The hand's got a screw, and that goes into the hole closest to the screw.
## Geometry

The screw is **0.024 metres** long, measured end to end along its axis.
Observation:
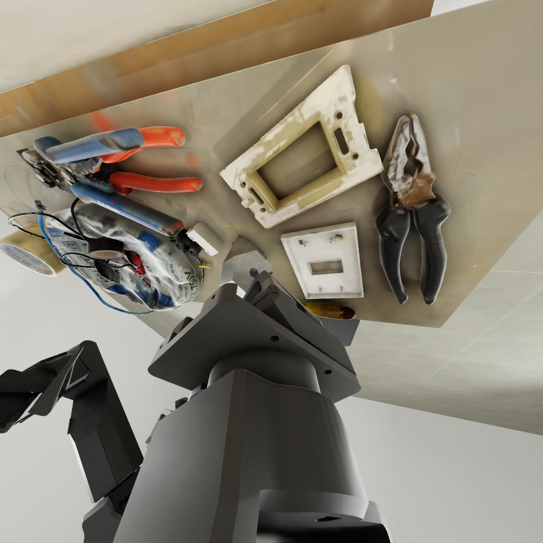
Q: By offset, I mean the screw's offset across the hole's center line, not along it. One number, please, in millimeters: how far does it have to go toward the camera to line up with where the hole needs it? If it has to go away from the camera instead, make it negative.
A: -2.8 mm

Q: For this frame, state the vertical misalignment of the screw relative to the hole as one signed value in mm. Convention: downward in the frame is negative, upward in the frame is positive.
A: -5.3 mm

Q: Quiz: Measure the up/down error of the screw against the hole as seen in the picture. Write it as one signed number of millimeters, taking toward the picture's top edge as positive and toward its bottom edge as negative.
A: -5.3 mm

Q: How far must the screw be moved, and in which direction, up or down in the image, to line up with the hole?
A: 5.3 mm up
